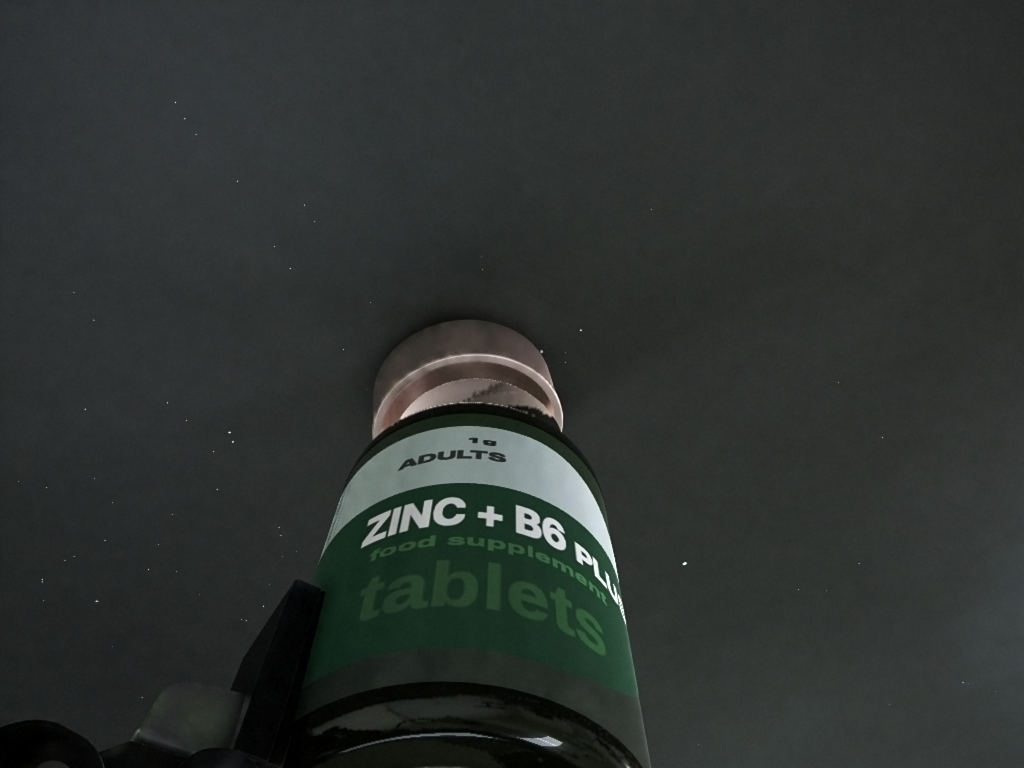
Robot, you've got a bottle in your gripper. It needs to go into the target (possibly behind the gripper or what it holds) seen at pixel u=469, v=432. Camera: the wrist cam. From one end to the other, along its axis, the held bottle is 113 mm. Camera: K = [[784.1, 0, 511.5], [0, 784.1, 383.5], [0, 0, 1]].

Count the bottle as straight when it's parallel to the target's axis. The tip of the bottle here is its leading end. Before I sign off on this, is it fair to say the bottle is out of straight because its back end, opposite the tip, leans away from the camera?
No

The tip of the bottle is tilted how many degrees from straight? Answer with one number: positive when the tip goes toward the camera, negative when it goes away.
-10°

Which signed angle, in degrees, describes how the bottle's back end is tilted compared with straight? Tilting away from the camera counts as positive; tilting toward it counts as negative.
-10°

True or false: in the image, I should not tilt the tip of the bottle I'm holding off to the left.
False

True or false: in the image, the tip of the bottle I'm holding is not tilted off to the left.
True

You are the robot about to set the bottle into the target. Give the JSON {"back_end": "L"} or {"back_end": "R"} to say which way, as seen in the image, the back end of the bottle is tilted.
{"back_end": "L"}

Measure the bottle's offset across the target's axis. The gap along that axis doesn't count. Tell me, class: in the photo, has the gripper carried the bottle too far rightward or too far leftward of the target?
It has carried it too far rightward.

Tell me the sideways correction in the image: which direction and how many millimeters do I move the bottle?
Left, 1.4 mm

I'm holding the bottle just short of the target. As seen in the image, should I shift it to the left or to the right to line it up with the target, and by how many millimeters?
To the left, 1.4 mm

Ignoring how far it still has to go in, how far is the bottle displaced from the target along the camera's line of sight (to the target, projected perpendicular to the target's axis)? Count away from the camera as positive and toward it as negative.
+2.8 mm

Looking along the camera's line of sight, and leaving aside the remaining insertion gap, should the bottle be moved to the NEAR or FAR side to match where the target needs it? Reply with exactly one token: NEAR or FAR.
NEAR
